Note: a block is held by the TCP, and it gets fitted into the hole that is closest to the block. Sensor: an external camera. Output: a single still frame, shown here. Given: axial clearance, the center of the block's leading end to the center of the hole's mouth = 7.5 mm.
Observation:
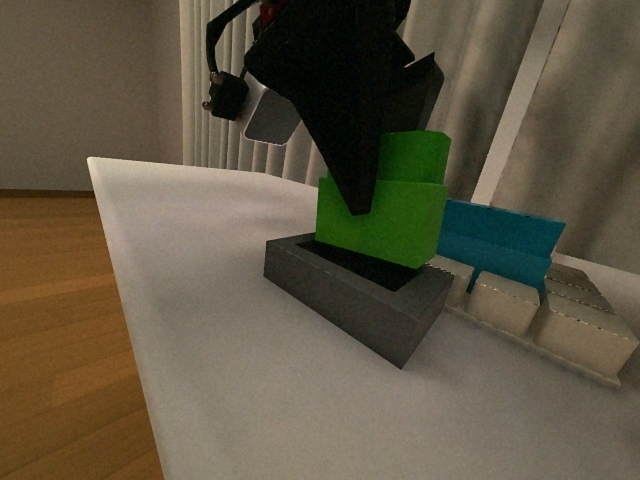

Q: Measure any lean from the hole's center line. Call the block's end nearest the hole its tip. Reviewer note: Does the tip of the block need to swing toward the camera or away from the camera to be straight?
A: The tip needs to swing 3° away from the camera.
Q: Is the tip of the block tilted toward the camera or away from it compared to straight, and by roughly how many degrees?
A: Toward the camera, 3°
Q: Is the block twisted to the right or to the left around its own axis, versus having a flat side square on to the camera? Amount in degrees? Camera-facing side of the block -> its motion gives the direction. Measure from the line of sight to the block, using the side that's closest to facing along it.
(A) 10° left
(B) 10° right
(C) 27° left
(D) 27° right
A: C
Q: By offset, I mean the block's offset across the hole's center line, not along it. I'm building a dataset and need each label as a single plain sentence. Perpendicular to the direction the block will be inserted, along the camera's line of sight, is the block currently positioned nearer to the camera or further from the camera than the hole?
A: It is positioned further from the camera.
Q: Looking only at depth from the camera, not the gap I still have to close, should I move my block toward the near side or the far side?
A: Toward the near side.
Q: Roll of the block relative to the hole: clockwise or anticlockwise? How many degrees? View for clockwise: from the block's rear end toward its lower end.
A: Clockwise, 1°
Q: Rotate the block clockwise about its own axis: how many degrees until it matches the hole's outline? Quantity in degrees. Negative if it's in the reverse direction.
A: -1
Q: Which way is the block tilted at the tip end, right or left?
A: Right
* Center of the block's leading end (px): (371, 247)
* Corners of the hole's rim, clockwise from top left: (294, 244), (328, 236), (419, 273), (394, 292)
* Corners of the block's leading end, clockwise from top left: (314, 240), (342, 234), (435, 256), (416, 269)
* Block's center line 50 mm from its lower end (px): (382, 156)
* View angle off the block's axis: 75°
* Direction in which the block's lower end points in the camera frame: [-0.07, 0.97, 0.24]
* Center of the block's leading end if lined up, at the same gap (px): (356, 246)
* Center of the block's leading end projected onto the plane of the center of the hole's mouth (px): (368, 259)
